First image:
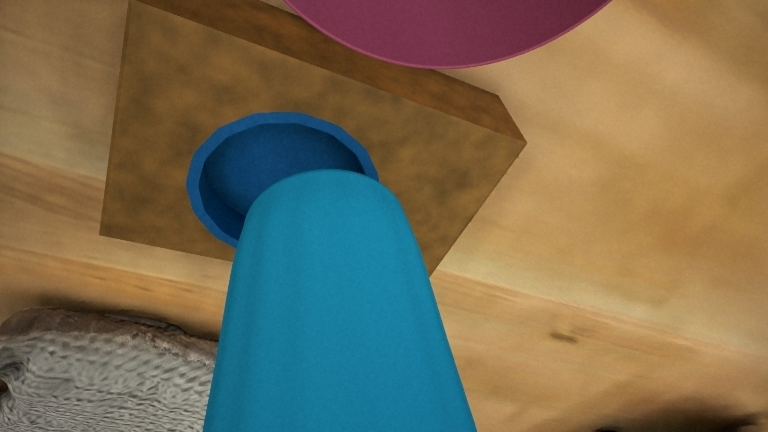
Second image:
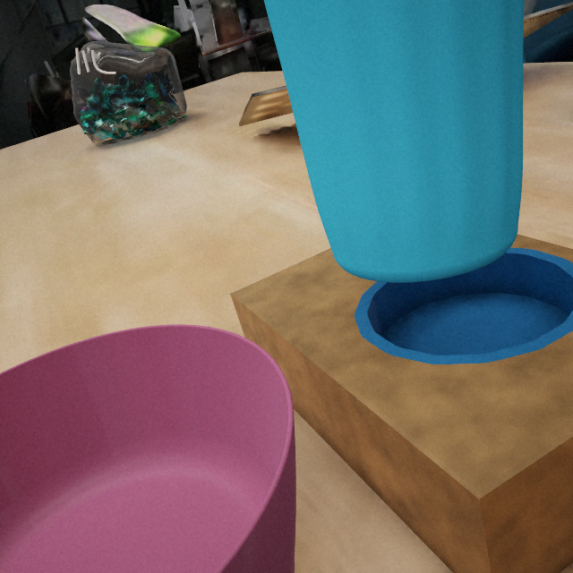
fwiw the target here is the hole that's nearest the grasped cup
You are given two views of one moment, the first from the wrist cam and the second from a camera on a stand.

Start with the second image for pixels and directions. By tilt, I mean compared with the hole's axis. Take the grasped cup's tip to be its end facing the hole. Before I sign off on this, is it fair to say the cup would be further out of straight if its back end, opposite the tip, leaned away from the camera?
Yes
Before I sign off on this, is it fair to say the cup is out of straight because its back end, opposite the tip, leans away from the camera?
Yes
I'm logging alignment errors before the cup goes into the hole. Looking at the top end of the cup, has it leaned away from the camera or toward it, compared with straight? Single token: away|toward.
away
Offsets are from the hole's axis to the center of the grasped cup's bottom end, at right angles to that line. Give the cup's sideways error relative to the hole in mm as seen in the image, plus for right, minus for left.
-10.4 mm
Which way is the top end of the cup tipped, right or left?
It's tipped right.
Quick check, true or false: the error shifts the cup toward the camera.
False
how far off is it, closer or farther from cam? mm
farther, 9.1 mm
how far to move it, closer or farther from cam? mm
closer, 9.1 mm
